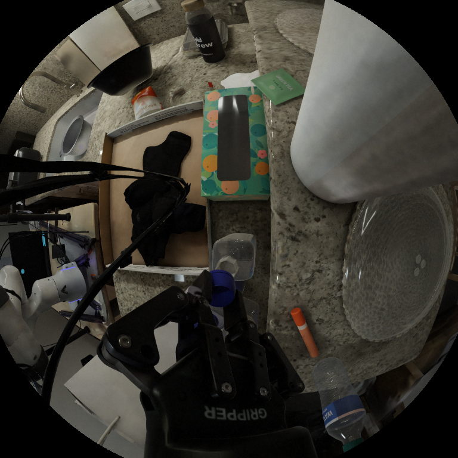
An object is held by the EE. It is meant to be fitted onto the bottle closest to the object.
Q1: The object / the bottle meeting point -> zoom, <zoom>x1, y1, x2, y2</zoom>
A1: <zoom>170, 220, 270, 320</zoom>
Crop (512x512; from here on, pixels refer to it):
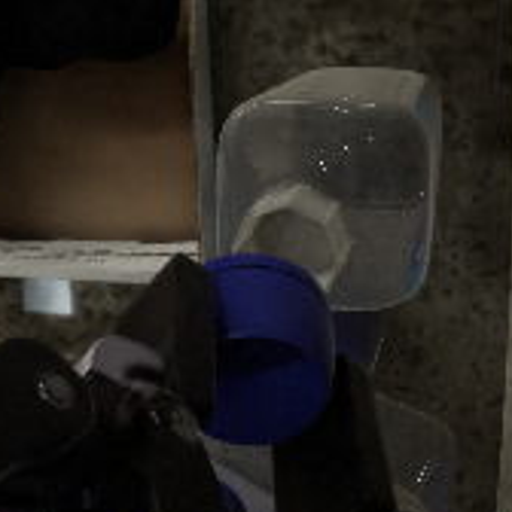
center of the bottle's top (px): [286, 256]
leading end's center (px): [247, 320]
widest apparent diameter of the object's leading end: 167 px
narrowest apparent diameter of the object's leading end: 132 px
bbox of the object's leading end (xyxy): [163, 250, 330, 382]
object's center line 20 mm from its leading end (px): [252, 388]
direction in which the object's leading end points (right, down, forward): [-0.09, -0.32, 0.94]
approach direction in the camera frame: [0.18, -0.05, 0.98]
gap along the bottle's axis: 36.5 mm
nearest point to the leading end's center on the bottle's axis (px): [248, 310]
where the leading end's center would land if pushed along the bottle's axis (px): [285, 264]

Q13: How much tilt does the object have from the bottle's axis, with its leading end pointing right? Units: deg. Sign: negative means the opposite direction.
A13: -15

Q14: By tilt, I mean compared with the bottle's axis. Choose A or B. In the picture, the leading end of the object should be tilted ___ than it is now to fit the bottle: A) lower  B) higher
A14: A

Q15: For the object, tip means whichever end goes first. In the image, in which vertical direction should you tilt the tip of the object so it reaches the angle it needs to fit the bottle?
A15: Down

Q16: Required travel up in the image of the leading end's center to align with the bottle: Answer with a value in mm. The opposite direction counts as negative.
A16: 2.1
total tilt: 22 degrees
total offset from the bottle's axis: 2.1 mm
